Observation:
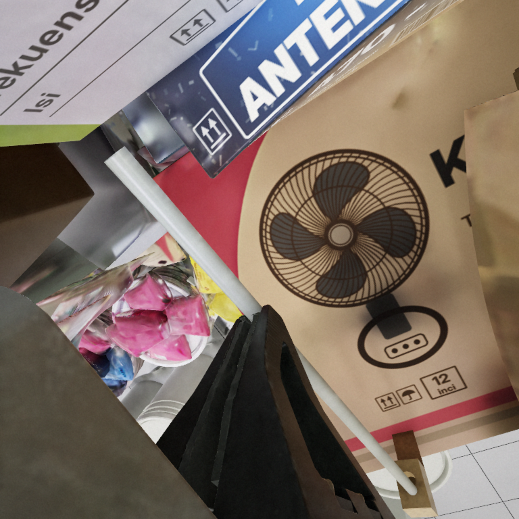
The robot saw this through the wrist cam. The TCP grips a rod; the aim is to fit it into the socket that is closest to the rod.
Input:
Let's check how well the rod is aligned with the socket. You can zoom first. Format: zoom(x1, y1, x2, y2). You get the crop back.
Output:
zoom(360, 419, 460, 519)
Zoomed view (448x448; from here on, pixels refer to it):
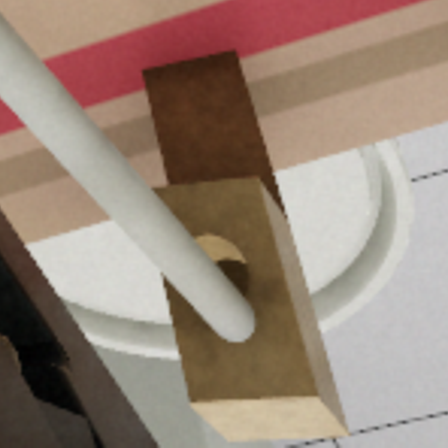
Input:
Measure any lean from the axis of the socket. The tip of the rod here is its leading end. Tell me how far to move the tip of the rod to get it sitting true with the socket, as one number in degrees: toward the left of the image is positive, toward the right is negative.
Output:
2°
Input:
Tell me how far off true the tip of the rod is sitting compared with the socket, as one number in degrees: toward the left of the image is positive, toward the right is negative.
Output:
-2°
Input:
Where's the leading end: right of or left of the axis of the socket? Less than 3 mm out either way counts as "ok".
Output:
ok
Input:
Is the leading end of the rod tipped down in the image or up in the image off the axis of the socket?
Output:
Down
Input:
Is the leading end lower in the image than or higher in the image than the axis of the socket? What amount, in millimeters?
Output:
7 mm lower
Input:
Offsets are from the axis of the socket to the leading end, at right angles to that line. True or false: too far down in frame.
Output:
True
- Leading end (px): (231, 316)
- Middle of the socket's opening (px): (215, 271)
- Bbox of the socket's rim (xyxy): [182, 234, 249, 308]
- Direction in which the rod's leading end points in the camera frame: [0.52, 0.68, 0.51]
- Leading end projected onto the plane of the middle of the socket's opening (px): (233, 318)
